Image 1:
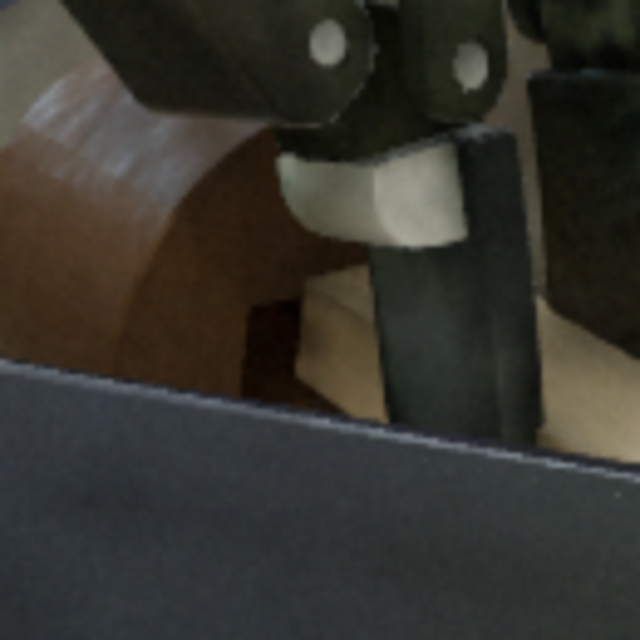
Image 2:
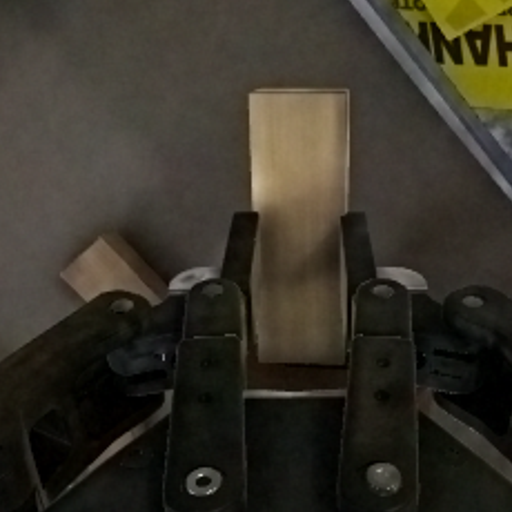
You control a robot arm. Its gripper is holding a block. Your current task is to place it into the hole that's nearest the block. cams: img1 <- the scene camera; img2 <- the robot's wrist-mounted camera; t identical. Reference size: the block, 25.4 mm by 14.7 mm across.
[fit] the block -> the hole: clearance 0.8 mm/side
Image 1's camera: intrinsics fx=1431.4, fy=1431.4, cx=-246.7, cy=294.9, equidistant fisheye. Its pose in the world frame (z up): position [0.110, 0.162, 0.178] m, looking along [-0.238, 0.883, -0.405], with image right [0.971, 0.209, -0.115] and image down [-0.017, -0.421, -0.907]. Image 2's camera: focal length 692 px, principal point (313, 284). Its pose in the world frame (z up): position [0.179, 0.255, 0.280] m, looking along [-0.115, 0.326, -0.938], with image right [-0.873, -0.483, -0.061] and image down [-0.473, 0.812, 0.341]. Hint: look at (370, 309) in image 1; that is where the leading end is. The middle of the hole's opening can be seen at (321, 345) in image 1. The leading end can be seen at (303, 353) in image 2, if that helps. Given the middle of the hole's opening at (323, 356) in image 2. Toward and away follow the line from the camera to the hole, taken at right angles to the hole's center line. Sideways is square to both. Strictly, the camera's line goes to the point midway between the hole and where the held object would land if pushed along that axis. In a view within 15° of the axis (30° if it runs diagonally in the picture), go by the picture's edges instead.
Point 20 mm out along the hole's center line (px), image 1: (411, 405)
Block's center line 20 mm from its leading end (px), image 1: (465, 368)
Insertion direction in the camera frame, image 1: [-0.28, -0.36, 0.89]
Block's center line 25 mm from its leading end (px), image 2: (302, 274)
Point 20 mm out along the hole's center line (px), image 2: (323, 296)
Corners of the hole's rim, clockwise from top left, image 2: (284, 342), (368, 348), (365, 371), (275, 365)
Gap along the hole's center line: 3 mm
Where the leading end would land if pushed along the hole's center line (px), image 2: (303, 363)
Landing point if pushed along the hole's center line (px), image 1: (355, 300)
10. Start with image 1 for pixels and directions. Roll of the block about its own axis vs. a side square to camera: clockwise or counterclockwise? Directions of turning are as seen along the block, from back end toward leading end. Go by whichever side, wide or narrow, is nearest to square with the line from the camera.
Counterclockwise
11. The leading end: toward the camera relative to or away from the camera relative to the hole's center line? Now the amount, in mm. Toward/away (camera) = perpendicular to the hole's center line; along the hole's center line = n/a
Away, 1 mm
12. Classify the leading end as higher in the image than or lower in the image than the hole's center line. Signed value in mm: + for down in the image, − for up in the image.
-8
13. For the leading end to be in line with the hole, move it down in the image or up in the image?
Down
